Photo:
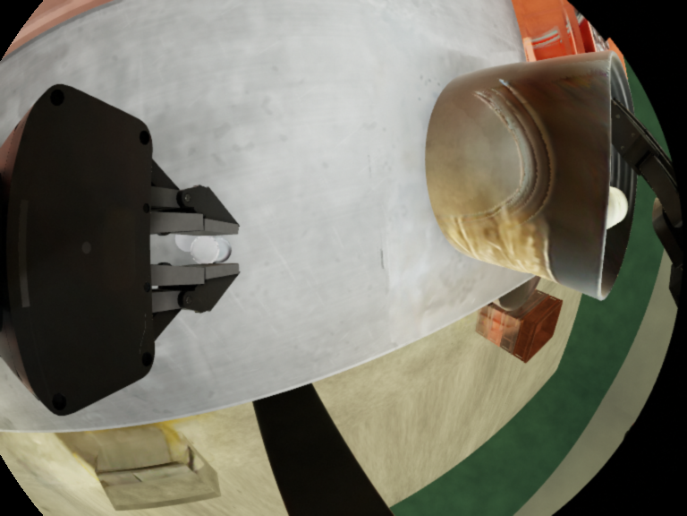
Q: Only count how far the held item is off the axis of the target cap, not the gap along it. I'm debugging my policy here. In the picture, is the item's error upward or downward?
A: Upward
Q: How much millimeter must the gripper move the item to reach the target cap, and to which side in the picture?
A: 8 mm to the right
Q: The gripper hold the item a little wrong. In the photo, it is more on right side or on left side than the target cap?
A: Left side
